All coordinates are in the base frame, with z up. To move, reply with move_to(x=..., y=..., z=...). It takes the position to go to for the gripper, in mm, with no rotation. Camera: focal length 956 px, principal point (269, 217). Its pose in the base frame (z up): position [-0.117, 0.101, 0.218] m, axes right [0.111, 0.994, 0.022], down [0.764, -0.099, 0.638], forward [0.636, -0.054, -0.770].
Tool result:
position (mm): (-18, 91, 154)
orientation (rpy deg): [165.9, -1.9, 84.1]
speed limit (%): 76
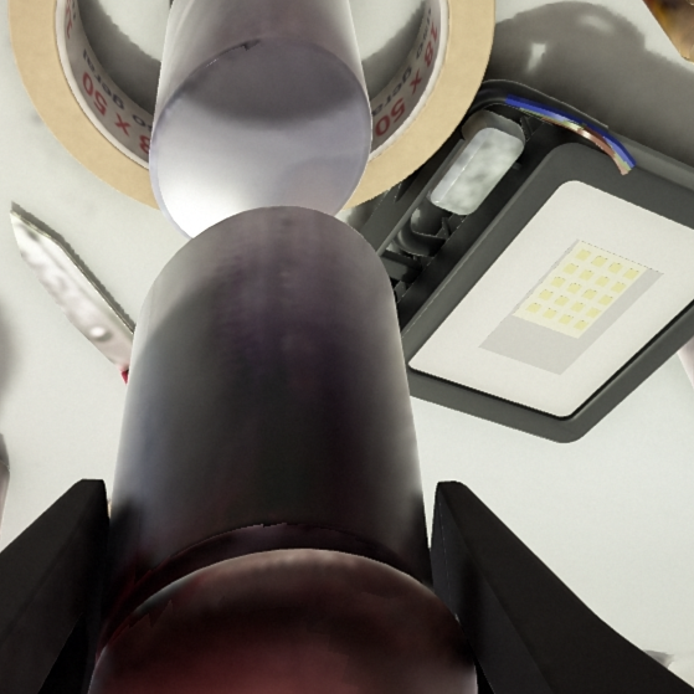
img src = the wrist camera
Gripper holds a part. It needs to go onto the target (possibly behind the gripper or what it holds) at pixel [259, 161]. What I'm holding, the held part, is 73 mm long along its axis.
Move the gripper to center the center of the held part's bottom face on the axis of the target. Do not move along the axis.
move_to(x=-26, y=92, z=154)
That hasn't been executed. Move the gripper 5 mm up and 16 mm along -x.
move_to(x=-34, y=91, z=159)
